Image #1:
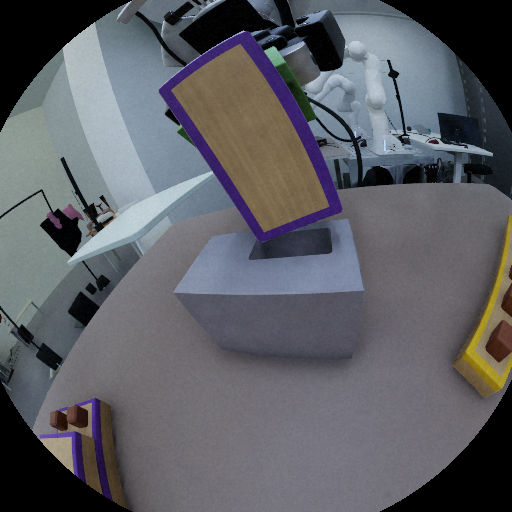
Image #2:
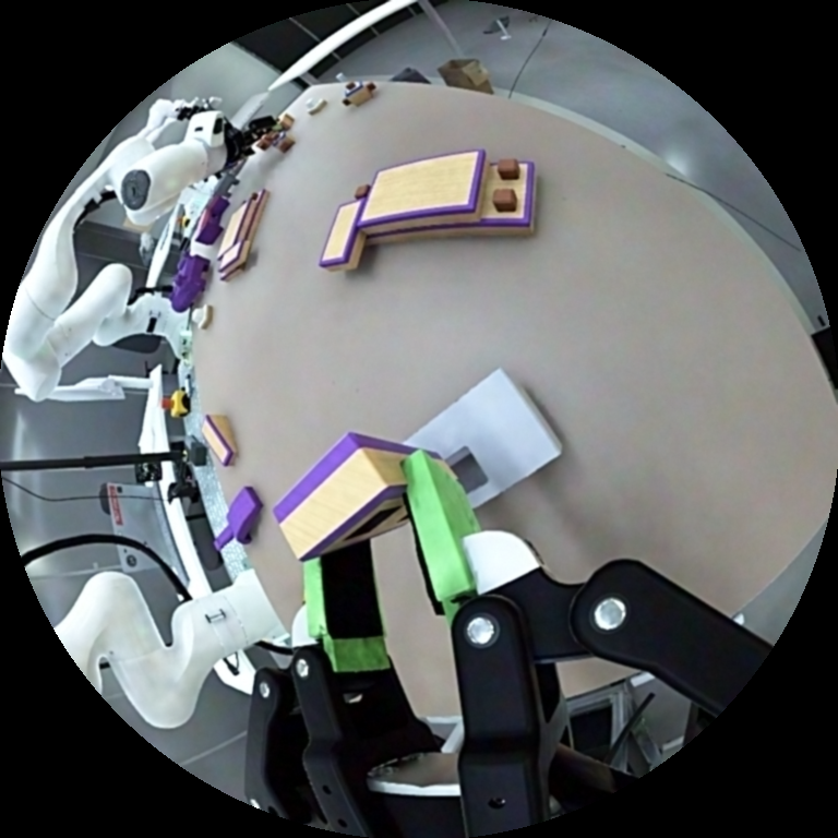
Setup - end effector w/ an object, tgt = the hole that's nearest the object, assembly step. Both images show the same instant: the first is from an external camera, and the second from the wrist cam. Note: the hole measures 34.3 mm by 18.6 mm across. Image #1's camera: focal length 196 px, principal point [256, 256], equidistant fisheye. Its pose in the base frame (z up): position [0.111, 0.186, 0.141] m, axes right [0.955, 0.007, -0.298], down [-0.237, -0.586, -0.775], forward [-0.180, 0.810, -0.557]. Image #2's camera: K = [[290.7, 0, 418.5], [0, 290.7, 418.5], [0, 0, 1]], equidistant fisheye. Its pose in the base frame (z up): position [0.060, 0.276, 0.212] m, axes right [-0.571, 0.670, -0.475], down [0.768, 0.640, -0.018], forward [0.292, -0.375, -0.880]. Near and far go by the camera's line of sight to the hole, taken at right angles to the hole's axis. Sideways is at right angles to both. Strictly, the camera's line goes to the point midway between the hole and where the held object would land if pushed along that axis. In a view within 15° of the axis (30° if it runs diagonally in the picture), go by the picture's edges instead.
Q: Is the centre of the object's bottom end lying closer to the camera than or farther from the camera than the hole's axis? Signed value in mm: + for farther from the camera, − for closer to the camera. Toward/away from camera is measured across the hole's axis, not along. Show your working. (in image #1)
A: Image #1: leading end at [299, 218], hole at [290, 243]
Image #2: leading end at [419, 489], hole at [447, 483]
Let g be the gap along the axis, d the offset away from image #1's camera, and s the offset to the right in image #1
s ≈ 5.4 mm
In image #1 it looks 8.1 mm out along the axis: 0.84 g + 0.55 d - 0.02 s = 8.1
In image #2 it looks -2.2 mm across the axis (down is positive): 0.94 d + 0.33 s = -2.2
Solving: g = 12.5 mm, d = -4.2 mm
Answer: -4.2

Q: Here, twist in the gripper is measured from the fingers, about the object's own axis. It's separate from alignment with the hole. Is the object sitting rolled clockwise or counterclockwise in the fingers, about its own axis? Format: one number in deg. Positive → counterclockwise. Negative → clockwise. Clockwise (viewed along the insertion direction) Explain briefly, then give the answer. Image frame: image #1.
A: Across its leading end, its midline runs from [261, 233] to [338, 203]
Square in the fingers, that would run from [262, 229] to [340, 206]
So it's rolled about 9° counterclockwise
Answer: +9

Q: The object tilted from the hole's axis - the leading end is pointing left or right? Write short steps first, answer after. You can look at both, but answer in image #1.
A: Leading end at [299, 218]
50 mm back along its center line: [227, 92]
If it were straight, that would be at [258, 79]
The difference has a component of 34.1 px left
At about 3.31 px/mm, that's 34.1 / 3.31 = 10.3 mm
Its tail end leans asin(10.3 / 50) = 12° that way, so its leading end points right
Answer: Right

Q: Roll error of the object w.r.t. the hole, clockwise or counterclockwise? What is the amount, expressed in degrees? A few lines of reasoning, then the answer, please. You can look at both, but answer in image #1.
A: Across its leading end, its midline runs from [261, 233] to [338, 203]
Matched to the hole, that would run from [262, 230] to [339, 205]
So it's rolled about 8° counterclockwise
Answer: Counterclockwise, 8°

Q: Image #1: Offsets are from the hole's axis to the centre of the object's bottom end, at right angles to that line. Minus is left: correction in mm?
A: -5.4 mm

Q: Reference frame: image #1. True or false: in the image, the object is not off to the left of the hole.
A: True

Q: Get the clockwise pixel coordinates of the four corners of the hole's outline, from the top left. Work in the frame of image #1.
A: [258, 235], [330, 227], [332, 253], [247, 260]

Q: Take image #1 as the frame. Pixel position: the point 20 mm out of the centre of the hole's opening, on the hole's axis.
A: [279, 199]

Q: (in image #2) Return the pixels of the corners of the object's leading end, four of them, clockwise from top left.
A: [382, 497], [436, 450], [460, 481], [403, 526]

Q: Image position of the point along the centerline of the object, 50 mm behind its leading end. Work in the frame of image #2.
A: [353, 498]

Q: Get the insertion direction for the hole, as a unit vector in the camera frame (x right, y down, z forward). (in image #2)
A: [0.47, 0.02, 0.88]

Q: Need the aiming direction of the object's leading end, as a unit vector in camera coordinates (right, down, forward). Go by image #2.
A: [0.34, 0.17, 0.92]

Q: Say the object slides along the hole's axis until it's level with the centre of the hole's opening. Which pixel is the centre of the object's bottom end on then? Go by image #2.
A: [433, 484]

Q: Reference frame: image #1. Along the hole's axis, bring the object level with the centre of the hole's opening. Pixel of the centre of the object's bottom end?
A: [304, 245]
